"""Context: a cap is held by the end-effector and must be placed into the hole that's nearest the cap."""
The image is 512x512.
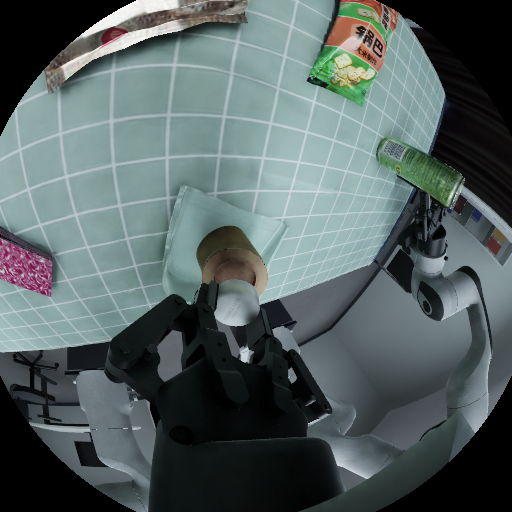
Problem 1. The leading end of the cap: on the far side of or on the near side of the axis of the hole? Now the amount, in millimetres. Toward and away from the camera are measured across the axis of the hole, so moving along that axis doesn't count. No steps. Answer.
Far side, 3.0 mm
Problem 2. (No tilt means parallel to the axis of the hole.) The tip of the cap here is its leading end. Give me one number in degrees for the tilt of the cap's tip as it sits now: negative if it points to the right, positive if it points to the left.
-5°
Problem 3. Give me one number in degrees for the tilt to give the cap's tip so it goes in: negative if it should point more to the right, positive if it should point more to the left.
+5°
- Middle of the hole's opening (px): (234, 279)
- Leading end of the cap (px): (235, 298)
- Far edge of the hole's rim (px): (235, 297)
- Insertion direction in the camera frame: [-0.12, -0.36, 0.92]
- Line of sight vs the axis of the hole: 28°
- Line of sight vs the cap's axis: 40°
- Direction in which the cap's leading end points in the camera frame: [-0.03, -0.46, 0.89]
